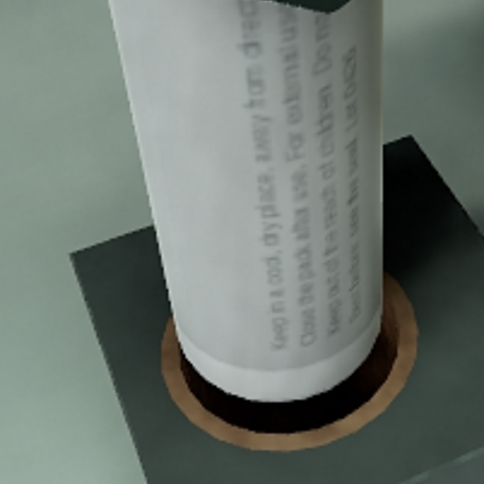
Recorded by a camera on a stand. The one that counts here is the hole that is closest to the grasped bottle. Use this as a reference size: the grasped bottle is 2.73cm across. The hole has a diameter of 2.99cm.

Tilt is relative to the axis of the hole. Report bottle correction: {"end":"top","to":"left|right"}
{"end":"top","to":"left"}
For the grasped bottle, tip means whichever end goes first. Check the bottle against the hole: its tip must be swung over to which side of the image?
Right
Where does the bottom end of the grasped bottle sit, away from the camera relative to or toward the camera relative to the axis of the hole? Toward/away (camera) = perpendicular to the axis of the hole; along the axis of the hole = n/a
Away
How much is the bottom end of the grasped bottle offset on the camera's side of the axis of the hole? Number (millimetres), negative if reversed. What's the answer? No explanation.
-1.4
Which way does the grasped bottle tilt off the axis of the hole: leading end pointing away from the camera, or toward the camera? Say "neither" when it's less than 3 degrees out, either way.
neither
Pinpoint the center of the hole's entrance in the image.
(289, 338)
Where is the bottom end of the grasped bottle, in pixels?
(280, 326)
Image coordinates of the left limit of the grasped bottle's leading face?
(182, 341)
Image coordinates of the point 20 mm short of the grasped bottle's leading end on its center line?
(270, 222)
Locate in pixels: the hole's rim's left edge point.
(178, 359)
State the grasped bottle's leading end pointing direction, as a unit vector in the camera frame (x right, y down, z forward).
[0.00, 0.71, 0.71]
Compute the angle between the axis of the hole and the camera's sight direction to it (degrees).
37 degrees
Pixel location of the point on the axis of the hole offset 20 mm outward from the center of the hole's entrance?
(271, 240)
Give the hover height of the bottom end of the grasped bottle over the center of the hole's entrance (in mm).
1.2 mm
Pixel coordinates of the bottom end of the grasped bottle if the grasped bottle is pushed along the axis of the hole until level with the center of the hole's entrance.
(281, 331)
